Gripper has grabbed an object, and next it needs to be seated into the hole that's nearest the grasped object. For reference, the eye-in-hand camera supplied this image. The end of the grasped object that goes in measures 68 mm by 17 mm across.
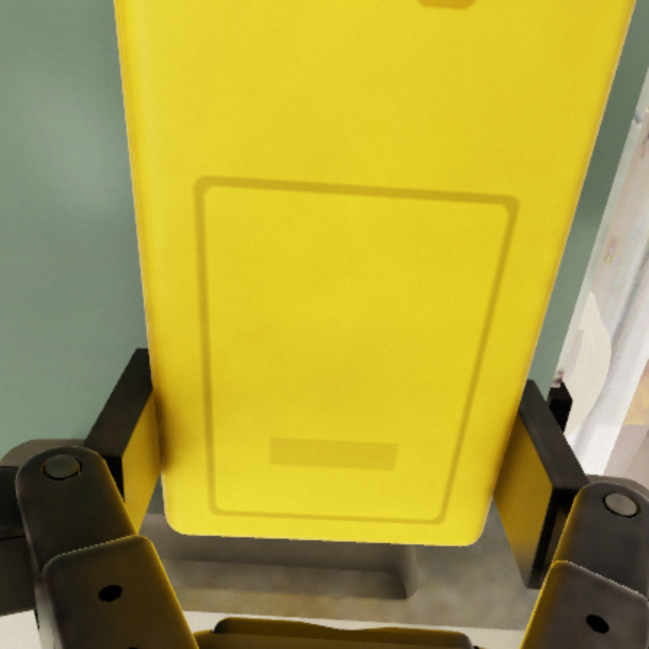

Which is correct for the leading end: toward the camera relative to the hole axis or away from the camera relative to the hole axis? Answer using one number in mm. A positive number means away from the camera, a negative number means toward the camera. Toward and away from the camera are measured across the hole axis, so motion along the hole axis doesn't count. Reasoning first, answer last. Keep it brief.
Leading end at (324, 519), hole at (261, 554)
Gap along the axis ≈ 13.9 mm
Pushed straight in, it lands at (320, 564)
Its miss has a component of 6.7 px toward the camera
Scale that way ≈ 3.24 px/mm
Offset = 6.7 / 3.24 = 2.1 mm
Answer: -2.1

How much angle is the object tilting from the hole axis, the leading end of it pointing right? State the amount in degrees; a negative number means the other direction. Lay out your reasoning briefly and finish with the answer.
Leading end at (324, 519)
50 mm back along its center line: (342, 332)
If it were straight, that would be at (344, 318)
The difference has a component of 3.1 px left
At about 5.43 px/mm, that's 3.1 / 5.43 = 0.6 mm
Its rear end leans asin(0.6 / 50) = 1° that way, so its leading end points right
Answer: +1

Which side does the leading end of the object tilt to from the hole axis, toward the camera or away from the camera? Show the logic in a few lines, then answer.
Leading end at (324, 519)
50 mm back along its center line: (342, 332)
If it were straight, that would be at (344, 318)
The difference has a component of 13.3 px toward the camera
At about 2.5 px/mm, that's 13.3 / 2.5 = 5.3 mm
Its rear end leans asin(5.3 / 50) = 6° that way, so its leading end points away from the camera
Answer: away

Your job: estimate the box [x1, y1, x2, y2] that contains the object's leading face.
[170, 489, 475, 551]

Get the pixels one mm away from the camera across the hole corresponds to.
3.2

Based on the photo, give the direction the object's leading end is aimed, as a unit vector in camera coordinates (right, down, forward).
[-0.07, 0.81, 0.58]

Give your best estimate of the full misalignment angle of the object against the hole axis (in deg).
6°
